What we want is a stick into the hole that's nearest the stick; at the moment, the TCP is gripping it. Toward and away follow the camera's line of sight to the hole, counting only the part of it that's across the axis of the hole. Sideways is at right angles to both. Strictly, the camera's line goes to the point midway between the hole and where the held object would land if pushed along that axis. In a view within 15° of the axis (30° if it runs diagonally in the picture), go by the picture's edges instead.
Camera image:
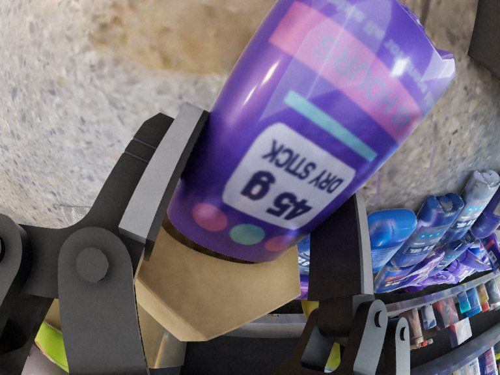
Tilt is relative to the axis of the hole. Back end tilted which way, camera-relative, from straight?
Away from the camera.
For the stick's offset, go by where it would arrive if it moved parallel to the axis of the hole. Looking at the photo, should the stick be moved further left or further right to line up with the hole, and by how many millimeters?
Further left, 3 mm
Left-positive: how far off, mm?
-3 mm
